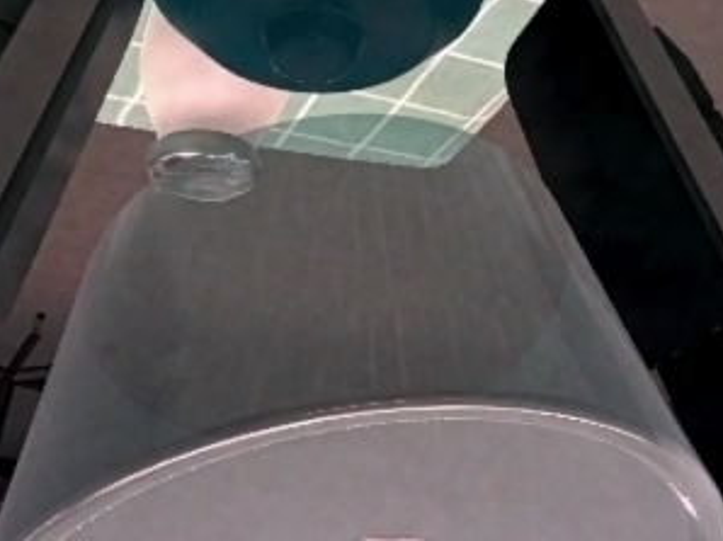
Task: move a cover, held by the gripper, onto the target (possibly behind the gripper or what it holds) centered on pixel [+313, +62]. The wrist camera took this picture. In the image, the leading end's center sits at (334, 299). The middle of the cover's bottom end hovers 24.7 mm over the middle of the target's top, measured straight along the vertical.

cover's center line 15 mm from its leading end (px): (348, 465)
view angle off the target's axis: 59°
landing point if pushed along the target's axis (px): (342, 74)
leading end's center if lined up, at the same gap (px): (299, 290)
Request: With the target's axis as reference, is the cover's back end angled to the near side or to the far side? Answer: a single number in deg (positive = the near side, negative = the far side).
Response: 19
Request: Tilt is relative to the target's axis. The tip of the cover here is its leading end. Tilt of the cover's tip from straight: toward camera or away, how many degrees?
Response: Away, 19°
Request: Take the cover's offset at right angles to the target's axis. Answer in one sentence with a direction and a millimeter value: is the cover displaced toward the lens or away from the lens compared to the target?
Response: It is displaced 2 mm away from the lens.
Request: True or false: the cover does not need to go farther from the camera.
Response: True
